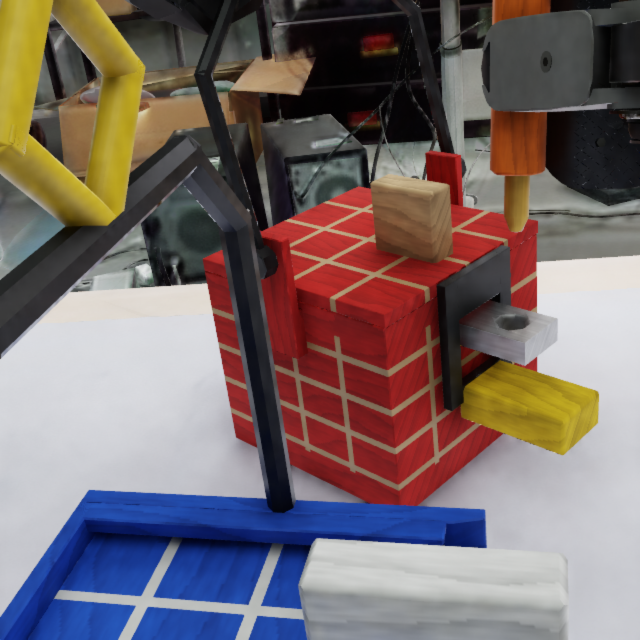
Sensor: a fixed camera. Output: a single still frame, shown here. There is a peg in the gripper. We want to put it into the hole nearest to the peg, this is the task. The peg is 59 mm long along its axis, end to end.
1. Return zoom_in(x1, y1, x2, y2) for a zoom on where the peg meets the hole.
zoom_in(380, 110, 640, 370)
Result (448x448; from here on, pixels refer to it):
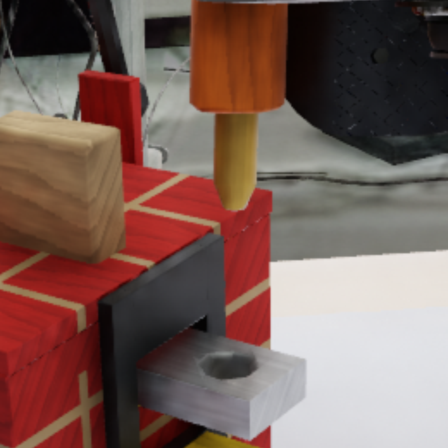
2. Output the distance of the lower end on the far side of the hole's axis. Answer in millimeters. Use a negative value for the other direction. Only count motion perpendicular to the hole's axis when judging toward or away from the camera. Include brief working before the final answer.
Lower end at (234, 209), hole at (227, 364)
Gap along the axis ≈ 22.6 mm
Pushed straight in, it lands at (236, 341)
Its miss has a component of 22.8 px farther from the camera
Scale that way ≈ 2.95 px/mm
Offset = 22.8 / 2.95 = 7.7 mm
=> 7.7
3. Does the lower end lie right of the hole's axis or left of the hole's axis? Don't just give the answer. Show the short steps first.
Lower end at (234, 209), hole at (227, 364)
Gap along the axis ≈ 22.6 mm
Pushed straight in, it lands at (236, 341)
Its miss has a component of 9.3 px right
Scale that way ≈ 6.55 px/mm
Offset = 9.3 / 6.55 = 1.4 mm
=> Right
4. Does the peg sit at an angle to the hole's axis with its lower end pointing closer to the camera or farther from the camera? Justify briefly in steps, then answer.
If it were straight, the peg would be seen about 68° from end-on
It's seen about 80° from end-on
Its top leans 80 - 68 = 12° farther from the camera, so its lower end points closer to the camera
=> Closer
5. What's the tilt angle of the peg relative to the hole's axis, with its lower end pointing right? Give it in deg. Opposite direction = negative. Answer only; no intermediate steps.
-2
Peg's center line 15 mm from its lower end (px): (236, 109)
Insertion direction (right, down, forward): [0.11, 0.89, 0.45]
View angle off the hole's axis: 62 deg
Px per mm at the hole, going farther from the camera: 3.0
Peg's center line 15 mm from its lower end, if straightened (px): (232, 114)
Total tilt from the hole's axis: 13 deg
